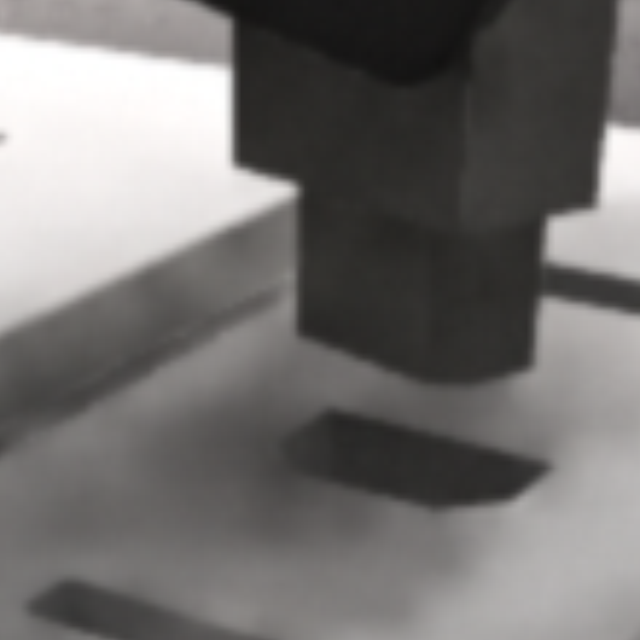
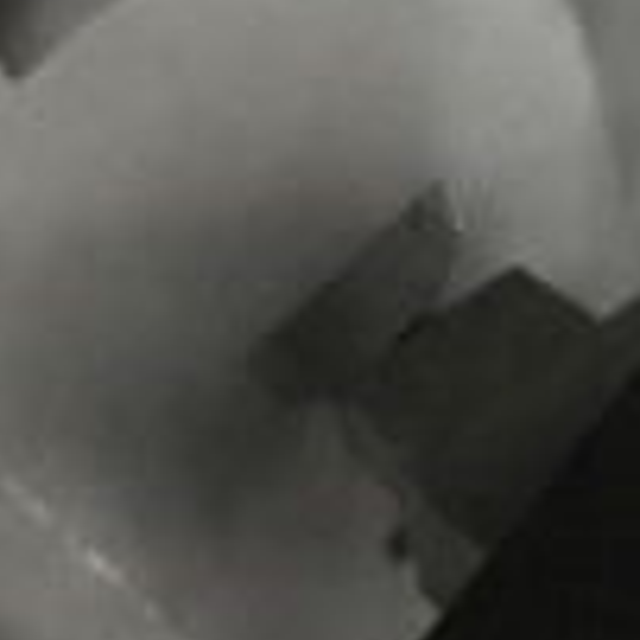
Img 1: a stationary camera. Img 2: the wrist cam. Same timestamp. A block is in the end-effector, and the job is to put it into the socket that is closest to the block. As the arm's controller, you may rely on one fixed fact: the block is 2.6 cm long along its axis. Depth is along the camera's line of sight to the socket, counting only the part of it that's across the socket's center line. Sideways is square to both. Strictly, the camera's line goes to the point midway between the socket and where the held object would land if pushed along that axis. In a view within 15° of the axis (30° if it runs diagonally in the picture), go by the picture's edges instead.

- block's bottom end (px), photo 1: (402, 347)
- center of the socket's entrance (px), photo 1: (402, 460)
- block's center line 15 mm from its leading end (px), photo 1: (414, 106)
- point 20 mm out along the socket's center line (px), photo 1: (401, 161)
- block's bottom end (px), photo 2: (434, 366)
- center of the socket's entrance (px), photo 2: (366, 308)
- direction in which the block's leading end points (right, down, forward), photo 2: [-0.65, -0.44, 0.62]
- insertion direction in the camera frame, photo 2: [-0.67, -0.49, 0.56]
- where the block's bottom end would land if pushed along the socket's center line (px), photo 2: (363, 307)
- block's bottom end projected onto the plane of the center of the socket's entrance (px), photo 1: (402, 457)

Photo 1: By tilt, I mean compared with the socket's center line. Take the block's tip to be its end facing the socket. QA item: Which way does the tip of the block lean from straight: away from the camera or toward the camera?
The tip leans 3.8° toward the camera.

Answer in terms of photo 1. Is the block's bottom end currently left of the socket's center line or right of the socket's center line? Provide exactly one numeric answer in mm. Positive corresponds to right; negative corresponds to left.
0

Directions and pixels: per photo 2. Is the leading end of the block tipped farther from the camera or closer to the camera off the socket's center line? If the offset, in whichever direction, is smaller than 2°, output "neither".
farther

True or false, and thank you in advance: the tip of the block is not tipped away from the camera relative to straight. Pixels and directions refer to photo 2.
False

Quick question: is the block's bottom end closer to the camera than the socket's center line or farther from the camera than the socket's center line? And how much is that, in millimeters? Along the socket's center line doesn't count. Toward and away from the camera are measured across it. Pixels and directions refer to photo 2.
0 mm
